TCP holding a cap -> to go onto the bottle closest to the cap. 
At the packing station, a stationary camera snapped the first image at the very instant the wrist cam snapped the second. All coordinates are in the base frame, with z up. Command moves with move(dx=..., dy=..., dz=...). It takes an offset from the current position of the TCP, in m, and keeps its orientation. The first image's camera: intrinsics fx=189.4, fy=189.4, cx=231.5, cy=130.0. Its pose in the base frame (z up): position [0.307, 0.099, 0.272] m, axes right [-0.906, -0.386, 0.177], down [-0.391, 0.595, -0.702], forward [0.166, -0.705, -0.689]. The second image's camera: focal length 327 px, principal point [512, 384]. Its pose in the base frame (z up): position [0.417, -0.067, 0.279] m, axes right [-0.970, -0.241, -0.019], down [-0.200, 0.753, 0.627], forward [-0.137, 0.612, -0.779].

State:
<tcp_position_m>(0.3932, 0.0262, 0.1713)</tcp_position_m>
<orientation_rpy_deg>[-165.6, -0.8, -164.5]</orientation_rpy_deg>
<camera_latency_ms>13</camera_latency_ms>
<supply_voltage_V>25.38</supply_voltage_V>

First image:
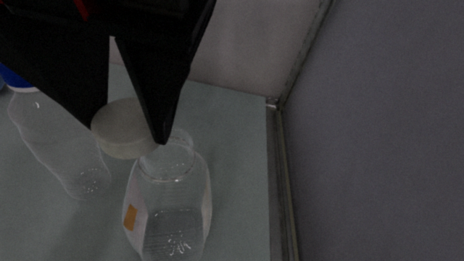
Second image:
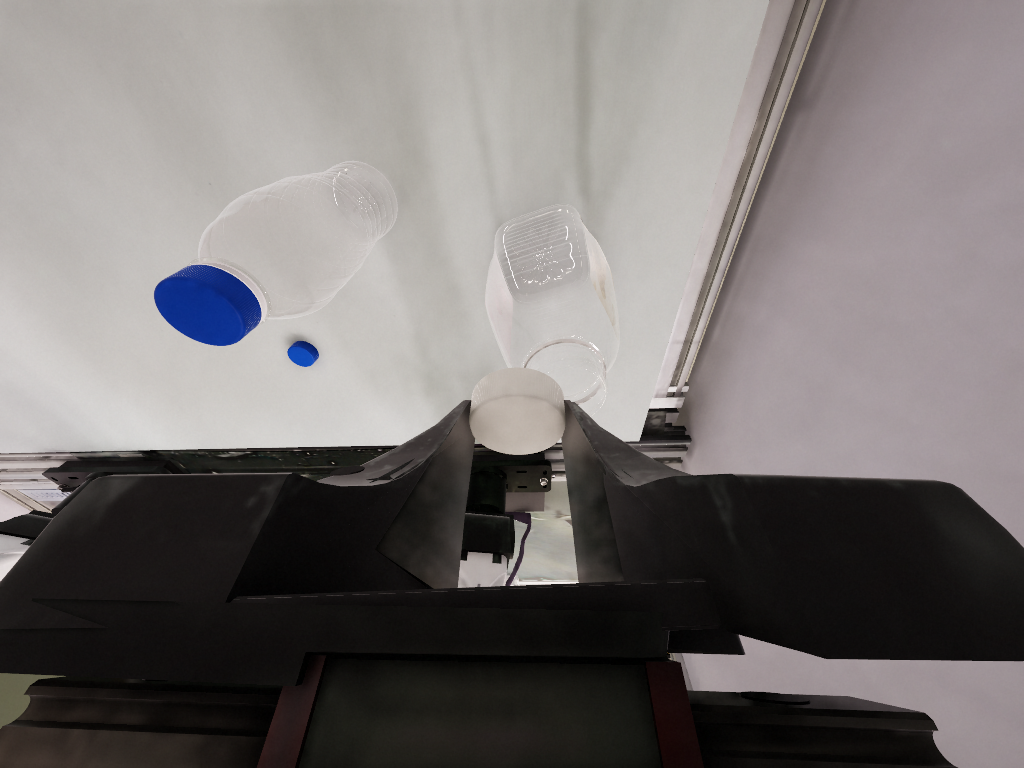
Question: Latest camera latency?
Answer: 13 ms

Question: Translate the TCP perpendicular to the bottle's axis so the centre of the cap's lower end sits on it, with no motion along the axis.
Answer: move(dx=-0.0225, dy=-0.0061, dz=0.0000)

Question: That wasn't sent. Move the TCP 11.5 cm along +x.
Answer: move(dx=0.1150, dy=0.0000, dz=0.0000)
